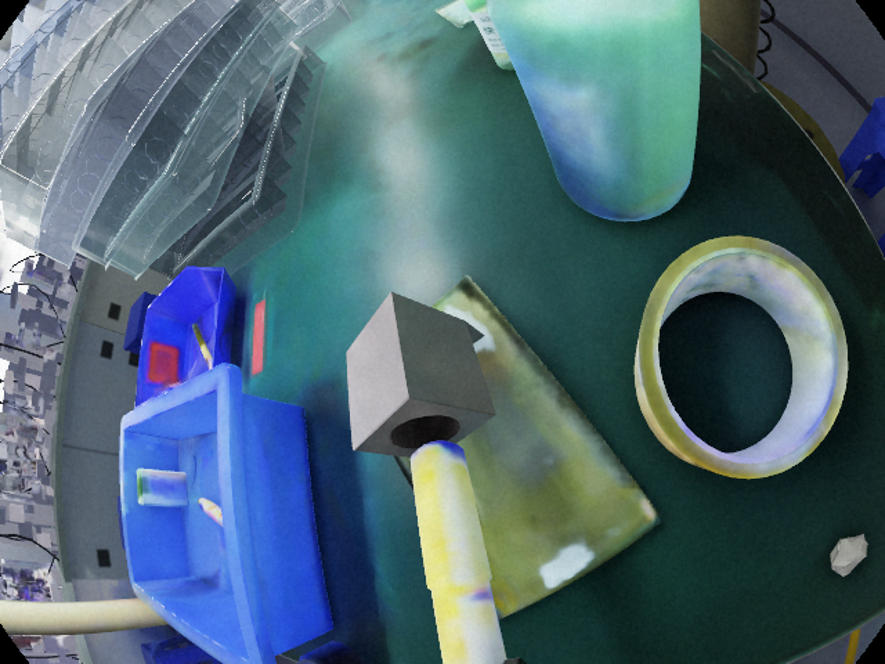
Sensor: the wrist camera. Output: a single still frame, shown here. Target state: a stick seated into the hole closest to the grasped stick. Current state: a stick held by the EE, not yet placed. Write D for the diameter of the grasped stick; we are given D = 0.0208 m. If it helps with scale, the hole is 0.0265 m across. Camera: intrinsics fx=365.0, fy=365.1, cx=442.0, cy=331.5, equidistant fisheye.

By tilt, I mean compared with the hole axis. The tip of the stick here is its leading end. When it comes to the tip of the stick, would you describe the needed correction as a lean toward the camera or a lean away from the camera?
Toward
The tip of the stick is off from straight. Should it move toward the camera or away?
toward
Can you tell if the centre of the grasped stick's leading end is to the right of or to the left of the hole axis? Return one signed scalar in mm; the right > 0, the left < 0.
3
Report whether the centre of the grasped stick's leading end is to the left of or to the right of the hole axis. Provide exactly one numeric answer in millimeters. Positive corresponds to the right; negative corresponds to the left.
3
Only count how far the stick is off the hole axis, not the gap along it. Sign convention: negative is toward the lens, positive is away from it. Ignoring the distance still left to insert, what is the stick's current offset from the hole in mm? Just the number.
11
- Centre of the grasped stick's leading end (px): (436, 450)
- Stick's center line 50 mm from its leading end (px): (458, 574)
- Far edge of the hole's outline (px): (428, 447)
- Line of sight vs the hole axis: 64 deg
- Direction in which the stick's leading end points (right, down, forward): [-0.15, -0.65, 0.75]
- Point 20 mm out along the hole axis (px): (435, 483)
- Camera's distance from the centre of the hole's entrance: 13.7 cm
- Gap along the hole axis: 3 mm
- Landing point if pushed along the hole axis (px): (434, 443)
